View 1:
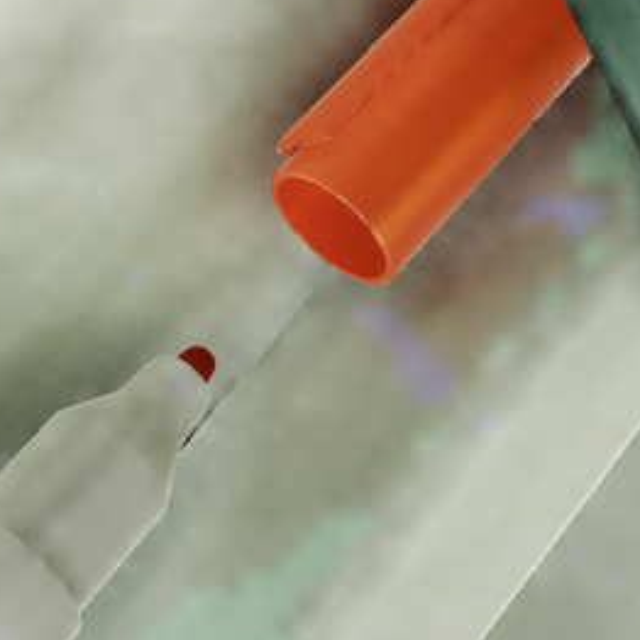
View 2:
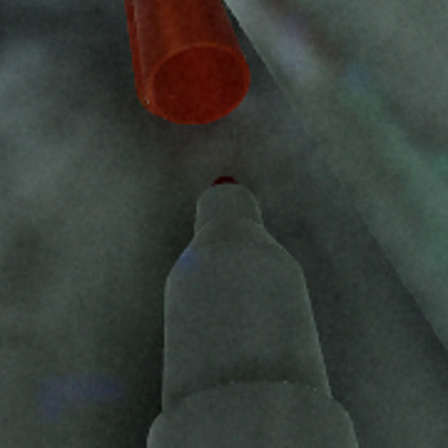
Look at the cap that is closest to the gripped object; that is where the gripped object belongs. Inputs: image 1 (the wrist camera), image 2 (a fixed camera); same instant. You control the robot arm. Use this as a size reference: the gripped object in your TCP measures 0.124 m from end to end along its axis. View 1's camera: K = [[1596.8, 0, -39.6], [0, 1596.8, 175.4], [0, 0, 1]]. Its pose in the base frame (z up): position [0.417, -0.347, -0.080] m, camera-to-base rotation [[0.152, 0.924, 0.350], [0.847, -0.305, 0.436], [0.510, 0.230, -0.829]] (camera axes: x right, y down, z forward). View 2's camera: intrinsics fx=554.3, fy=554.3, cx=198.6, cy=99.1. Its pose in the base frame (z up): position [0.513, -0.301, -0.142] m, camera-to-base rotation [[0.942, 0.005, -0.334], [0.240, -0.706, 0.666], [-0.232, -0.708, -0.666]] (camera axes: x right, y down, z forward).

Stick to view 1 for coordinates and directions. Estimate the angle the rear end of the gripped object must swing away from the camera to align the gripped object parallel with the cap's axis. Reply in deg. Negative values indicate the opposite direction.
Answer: 11
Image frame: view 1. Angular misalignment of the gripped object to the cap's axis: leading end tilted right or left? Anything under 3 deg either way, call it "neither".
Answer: neither
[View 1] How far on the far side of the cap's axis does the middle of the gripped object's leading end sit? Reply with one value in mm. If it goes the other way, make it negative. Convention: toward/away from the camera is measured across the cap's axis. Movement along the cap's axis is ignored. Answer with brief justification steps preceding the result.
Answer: View 1: leading end at (207, 353), cap at (330, 228)
View 2: leading end at (224, 181), cap at (198, 85)
Let g be the gap along the axis, d the offset away from view 1's camera, and s the offset to the right in view 1
s ≈ -0.3 mm
In view 1 it looks 17.4 mm out along the axis: 0.92 g + 0.39 d = 17.4
In view 2 it looks 0.0 mm across the axis (right is positive): 0.7 d + 0.71 s = 0.0
Solving: g = 18.8 mm, d = 0.3 mm
=> 0.3
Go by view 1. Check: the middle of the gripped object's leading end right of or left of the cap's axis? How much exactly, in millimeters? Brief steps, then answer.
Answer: Leading end at (207, 353), cap at (330, 228)
Gap along the axis ≈ 18.8 mm
Pushed straight in, it lands at (327, 227)
Its miss has a component of 2.7 px left
Scale that way ≈ 9.89 px/mm
Offset = 2.7 / 9.89 = 0.3 mm
=> 0.3 mm left
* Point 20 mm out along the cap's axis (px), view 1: (201, 363)
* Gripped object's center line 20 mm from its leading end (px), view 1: (82, 492)
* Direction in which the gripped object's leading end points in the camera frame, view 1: [0.66, -0.61, 0.44]
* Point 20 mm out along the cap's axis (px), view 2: (225, 187)
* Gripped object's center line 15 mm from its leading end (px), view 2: (234, 280)
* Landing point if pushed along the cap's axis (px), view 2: (199, 87)
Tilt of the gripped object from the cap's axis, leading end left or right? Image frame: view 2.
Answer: Right
